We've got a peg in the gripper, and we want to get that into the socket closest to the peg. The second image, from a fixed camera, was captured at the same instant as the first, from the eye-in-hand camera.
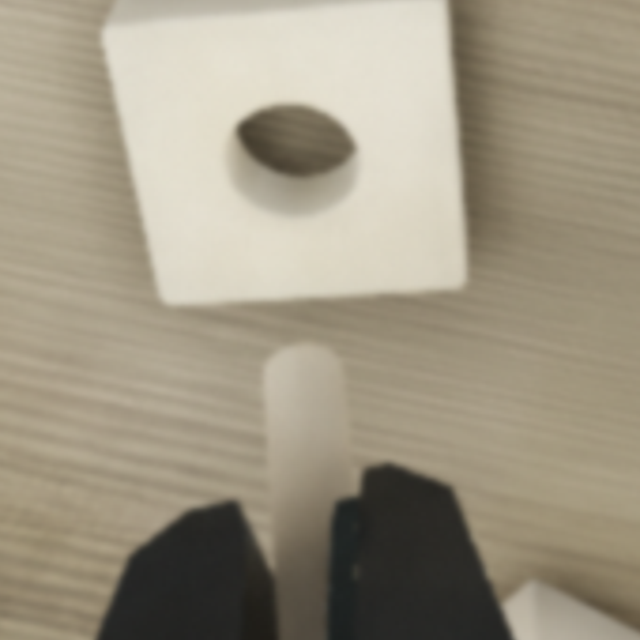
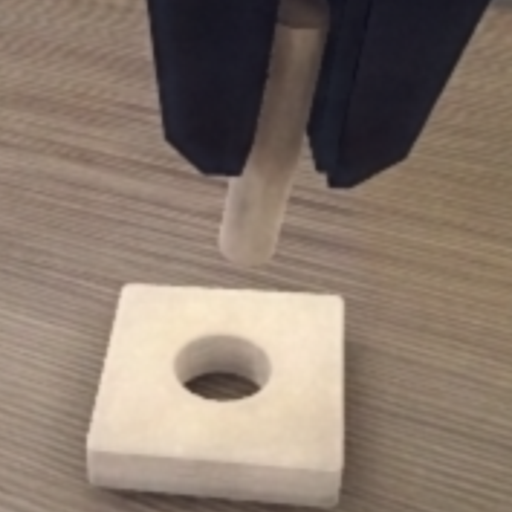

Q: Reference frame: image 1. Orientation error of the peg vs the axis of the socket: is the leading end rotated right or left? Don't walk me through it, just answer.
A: Left

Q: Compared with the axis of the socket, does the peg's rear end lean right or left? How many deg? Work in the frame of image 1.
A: Right, 9°

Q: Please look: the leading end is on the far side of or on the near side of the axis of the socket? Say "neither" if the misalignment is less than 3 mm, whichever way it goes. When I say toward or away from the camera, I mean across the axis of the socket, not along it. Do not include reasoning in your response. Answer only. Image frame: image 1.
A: Far side

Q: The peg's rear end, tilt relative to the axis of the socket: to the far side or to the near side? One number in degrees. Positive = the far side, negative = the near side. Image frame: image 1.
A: 9

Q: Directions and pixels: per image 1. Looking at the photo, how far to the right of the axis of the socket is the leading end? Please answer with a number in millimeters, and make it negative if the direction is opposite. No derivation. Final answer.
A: 4.8

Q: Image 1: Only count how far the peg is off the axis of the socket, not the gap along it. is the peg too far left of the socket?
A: no
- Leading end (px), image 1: (302, 365)
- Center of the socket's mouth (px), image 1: (292, 164)
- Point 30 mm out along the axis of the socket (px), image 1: (267, 310)
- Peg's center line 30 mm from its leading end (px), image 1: (321, 605)
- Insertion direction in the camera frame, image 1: [0.06, -0.52, 0.85]
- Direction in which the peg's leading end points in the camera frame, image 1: [-0.08, -0.66, 0.75]
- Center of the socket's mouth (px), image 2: (222, 365)
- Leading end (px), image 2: (245, 247)
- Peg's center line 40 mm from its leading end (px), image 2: (291, 47)
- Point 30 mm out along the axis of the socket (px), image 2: (227, 232)
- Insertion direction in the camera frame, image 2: [0.07, 0.77, 0.64]
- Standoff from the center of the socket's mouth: 32.2 mm
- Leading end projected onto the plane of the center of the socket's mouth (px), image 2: (239, 391)
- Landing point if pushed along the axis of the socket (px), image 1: (323, 203)
